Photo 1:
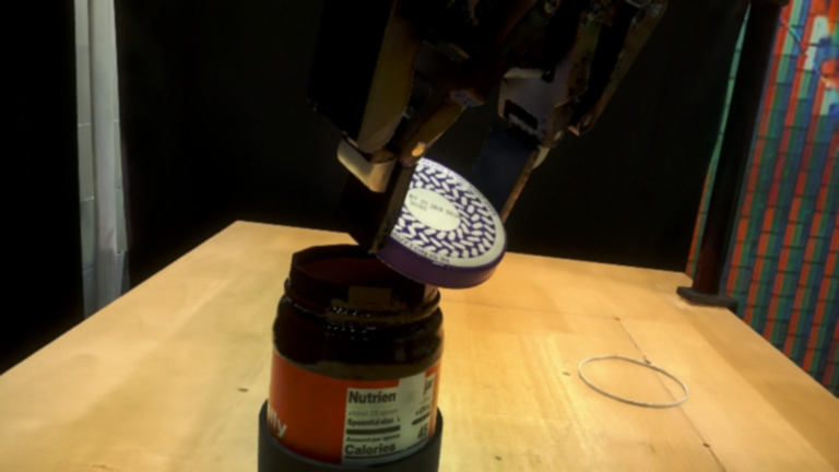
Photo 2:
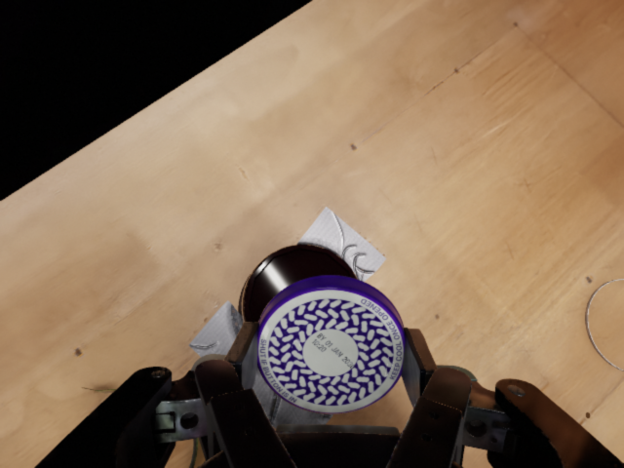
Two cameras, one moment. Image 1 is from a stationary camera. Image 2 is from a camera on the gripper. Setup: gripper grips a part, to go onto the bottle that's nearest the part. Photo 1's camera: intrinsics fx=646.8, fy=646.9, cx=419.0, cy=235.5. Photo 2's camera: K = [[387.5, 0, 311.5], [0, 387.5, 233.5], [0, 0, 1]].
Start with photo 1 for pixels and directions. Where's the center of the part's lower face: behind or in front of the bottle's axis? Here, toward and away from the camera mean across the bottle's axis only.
in front

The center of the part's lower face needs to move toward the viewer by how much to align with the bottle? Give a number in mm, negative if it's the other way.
-3.9

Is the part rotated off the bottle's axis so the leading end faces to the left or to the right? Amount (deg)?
left, 20°

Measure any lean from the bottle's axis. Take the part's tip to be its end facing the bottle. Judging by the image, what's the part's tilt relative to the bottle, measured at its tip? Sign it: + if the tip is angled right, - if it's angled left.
-20°

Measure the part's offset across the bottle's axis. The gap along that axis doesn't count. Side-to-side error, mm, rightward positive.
21.2 mm

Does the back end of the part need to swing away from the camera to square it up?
Yes

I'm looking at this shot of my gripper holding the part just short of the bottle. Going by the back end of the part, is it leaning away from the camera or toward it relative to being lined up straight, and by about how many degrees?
Toward the camera, 26°

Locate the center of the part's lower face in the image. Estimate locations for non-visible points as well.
x=423, y=224

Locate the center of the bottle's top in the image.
x=365, y=263

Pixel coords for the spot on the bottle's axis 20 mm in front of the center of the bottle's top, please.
x=370, y=215

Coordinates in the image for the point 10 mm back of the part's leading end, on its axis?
x=434, y=206

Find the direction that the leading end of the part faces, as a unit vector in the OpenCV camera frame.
[-0.43, 0.69, 0.58]

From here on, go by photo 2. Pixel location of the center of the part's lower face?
x=330, y=341

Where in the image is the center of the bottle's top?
x=304, y=302

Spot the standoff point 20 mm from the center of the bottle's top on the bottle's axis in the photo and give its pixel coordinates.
x=305, y=300

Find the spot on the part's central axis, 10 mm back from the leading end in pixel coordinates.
x=330, y=355

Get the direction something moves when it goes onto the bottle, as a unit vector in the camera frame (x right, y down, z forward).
[-0.05, 0.21, 0.98]

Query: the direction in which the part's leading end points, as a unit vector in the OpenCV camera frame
[0.04, -0.33, 0.94]

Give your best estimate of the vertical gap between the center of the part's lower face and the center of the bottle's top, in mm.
19.5 mm

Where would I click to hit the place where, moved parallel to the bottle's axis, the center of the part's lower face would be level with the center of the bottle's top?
x=326, y=339

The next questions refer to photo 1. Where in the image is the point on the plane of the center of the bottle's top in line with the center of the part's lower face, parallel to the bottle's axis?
x=417, y=271

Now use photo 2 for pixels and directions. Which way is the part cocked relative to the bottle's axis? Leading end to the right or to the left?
right

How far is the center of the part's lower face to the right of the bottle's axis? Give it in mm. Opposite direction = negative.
11.3
